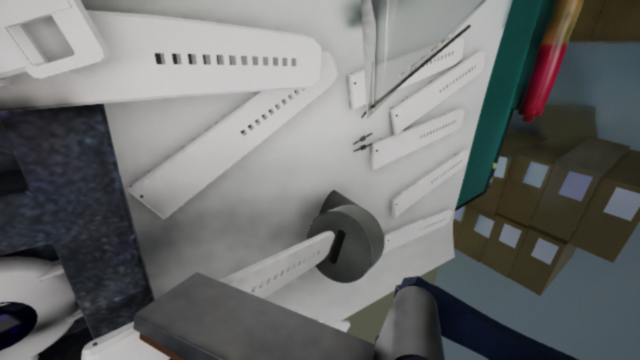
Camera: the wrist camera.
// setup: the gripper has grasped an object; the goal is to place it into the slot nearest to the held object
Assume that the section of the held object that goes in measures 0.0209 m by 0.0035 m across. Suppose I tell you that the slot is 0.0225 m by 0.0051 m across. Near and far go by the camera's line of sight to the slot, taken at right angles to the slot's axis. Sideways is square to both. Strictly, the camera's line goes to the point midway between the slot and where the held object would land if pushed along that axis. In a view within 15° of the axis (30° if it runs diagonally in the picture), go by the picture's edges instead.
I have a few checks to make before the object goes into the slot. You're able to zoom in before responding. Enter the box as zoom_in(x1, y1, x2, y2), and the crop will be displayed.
zoom_in(240, 160, 380, 300)
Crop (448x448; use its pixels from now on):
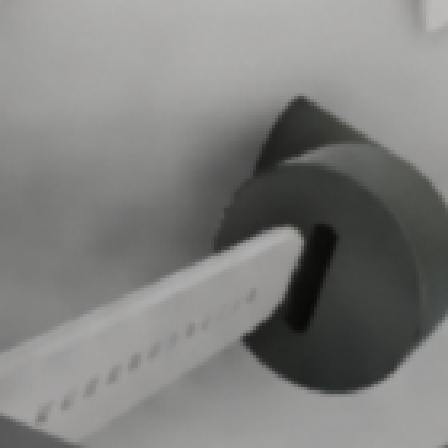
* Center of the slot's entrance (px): [310, 278]
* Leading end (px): [291, 263]
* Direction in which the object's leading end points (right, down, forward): [0.52, -0.09, 0.85]
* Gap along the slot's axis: 0.9 mm
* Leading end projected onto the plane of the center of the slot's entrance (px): [293, 262]
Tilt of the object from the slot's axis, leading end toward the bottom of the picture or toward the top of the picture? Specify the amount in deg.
1° down
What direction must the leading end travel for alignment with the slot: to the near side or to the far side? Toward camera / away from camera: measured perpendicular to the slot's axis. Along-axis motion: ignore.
Near side
